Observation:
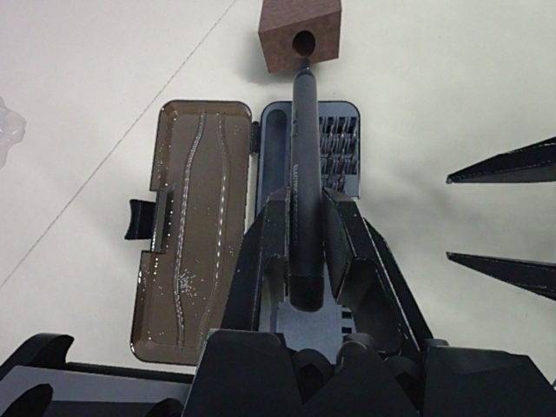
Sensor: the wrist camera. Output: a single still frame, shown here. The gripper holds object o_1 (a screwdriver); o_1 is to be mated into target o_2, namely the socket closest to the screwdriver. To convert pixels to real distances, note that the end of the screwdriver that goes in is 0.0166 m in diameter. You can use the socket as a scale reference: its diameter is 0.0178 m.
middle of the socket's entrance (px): (303, 45)
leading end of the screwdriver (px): (304, 63)
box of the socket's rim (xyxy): [292, 30, 315, 58]
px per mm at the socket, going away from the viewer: 1.6
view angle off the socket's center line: 27.8°
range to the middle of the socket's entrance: 18.3 cm
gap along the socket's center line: 1.78 cm
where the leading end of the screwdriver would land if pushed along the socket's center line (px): (304, 47)
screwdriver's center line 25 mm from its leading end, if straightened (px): (304, 87)
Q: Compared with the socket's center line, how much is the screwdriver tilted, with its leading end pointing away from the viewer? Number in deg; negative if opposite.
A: +0.2
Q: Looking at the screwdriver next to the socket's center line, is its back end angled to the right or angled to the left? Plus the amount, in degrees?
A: 0.9° right
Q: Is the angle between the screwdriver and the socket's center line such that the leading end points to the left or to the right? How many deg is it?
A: 0.9° left
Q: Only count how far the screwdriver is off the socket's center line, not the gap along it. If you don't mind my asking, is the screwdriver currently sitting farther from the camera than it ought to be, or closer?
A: farther
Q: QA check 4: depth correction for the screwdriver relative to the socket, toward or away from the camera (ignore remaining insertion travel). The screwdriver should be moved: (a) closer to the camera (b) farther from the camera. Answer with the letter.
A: a
